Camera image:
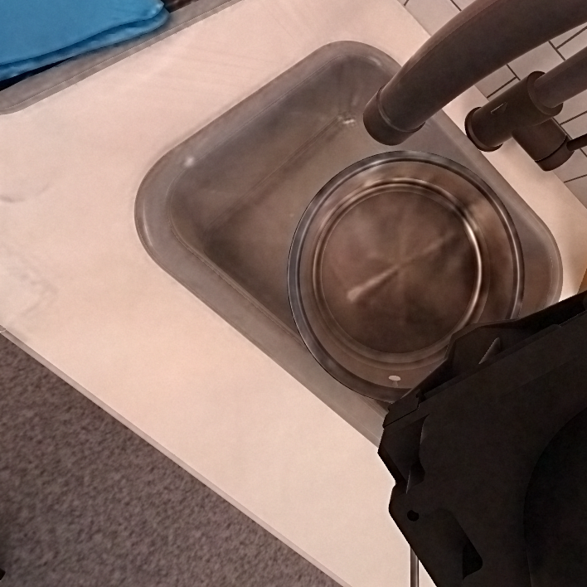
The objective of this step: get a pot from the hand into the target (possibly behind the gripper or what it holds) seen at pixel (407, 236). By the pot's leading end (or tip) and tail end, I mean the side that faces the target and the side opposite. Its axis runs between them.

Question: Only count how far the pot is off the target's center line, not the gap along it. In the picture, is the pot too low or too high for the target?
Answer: It's too low in the picture.
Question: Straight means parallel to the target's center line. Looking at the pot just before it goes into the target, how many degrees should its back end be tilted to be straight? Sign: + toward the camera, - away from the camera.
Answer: -14.6°
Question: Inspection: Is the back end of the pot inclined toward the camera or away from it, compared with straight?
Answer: The back end is inclined 14.6° toward the camera.
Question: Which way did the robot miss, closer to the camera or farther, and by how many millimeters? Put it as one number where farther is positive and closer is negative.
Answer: -26.3 mm
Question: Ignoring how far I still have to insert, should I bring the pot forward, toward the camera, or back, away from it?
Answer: I should bring it back.
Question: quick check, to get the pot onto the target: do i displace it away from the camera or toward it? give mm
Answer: away from the camera, 26.3 mm
